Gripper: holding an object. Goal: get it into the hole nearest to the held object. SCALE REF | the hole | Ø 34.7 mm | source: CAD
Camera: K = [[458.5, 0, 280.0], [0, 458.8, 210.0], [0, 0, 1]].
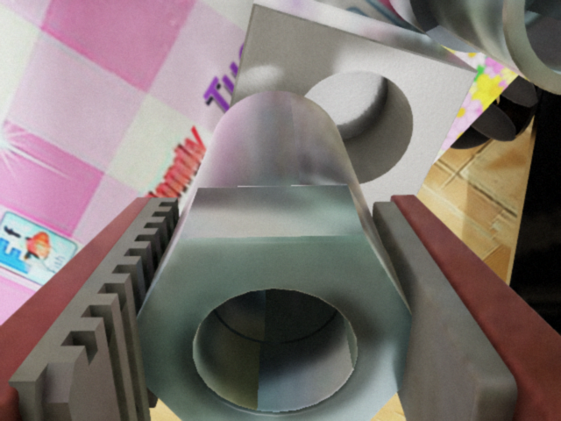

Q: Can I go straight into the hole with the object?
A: No. Tilt the object's rear end 4 degrees further from the camera, pivoting on its leading end. Shift the object 21 mm to the right and 7 mm further from the camera. Then guide it straight in.
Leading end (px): (276, 157)
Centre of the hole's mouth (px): (352, 131)
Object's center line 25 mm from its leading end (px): (276, 204)
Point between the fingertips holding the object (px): (276, 252)
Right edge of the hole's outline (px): (413, 120)
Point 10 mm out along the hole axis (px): (356, 145)
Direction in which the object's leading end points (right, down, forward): [-0.01, -0.46, 0.89]
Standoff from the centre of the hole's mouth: 24 mm
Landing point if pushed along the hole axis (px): (277, 122)
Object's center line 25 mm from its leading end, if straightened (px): (275, 211)
